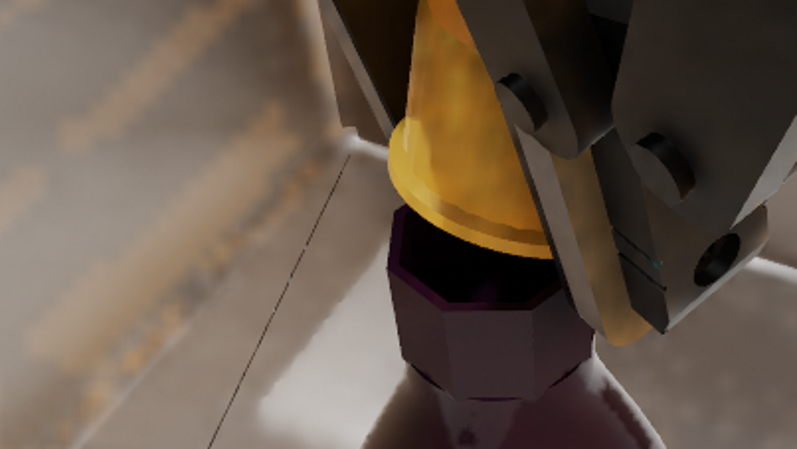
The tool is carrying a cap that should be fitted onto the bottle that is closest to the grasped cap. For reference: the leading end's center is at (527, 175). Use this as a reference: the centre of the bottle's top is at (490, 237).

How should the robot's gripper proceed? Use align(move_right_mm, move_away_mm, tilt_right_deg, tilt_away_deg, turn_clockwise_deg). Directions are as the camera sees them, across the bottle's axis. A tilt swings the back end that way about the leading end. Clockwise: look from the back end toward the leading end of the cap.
align(-4.9, -3.4, -12, -8, 0)
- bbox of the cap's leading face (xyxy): [388, 104, 664, 259]
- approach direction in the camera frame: [0.03, 0.64, 0.77]
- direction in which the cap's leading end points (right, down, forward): [-0.16, 0.74, 0.66]
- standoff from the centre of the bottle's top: 6.4 mm
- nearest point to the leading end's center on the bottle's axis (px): (487, 196)
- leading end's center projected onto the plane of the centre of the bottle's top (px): (529, 216)
